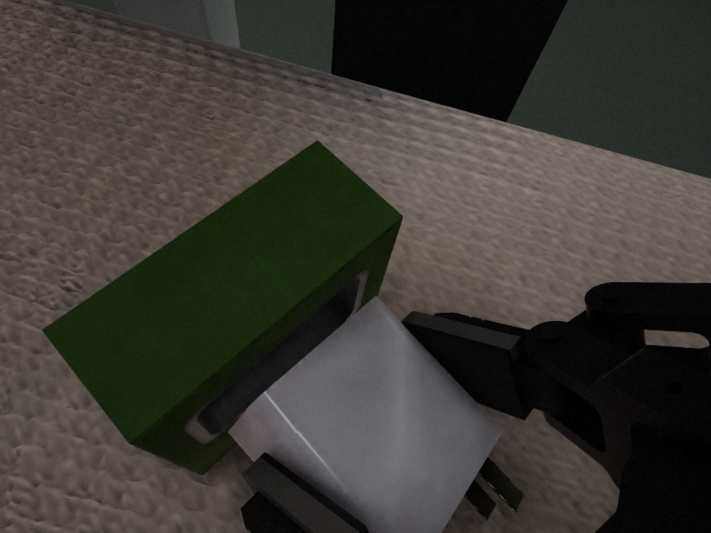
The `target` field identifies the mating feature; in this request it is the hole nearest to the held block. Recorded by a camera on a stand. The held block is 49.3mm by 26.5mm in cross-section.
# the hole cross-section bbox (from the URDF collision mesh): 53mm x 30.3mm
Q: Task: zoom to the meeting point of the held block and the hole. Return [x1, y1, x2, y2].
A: [100, 113, 520, 533]
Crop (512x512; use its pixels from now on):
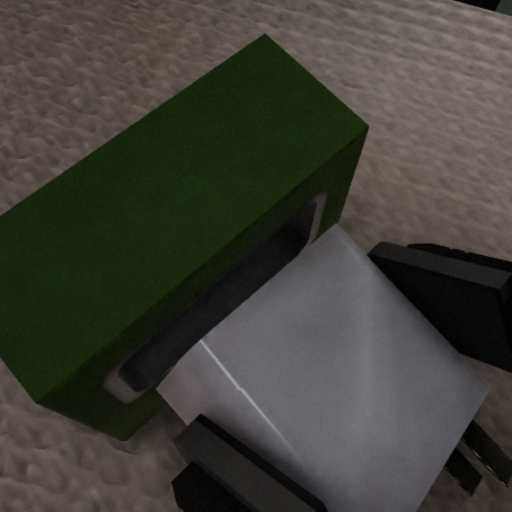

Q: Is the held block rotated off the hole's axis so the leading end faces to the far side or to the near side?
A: near side

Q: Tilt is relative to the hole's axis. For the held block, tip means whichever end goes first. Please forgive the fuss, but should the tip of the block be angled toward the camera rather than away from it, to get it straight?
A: No

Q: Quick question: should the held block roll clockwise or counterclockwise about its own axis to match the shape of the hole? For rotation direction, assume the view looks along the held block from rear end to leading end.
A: counterclockwise

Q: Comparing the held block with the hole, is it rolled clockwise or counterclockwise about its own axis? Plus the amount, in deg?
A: clockwise, 20°

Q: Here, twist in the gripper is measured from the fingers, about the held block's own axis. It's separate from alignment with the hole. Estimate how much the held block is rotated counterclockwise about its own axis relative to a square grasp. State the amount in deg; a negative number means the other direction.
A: -11

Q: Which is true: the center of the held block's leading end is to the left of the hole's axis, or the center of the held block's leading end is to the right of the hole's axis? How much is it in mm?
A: right, 3.4 mm

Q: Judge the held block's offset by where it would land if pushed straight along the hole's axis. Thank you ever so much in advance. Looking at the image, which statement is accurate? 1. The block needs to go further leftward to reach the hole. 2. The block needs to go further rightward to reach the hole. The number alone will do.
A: 1

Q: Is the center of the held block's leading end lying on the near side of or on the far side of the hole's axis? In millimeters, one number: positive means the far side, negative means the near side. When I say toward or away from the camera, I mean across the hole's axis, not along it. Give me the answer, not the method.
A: +0.9
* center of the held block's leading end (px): (251, 301)
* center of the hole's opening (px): (226, 298)
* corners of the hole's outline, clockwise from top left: (112, 371), (319, 195), (307, 246), (139, 395)
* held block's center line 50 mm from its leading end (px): (411, 478)
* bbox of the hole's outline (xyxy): [112, 195, 319, 395]
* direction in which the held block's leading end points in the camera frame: [-0.68, -0.72, 0.12]
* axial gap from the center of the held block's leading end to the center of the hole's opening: 4.2 mm
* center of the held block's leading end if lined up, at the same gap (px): (239, 311)
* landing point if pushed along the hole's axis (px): (238, 288)
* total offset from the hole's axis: 3.6 mm
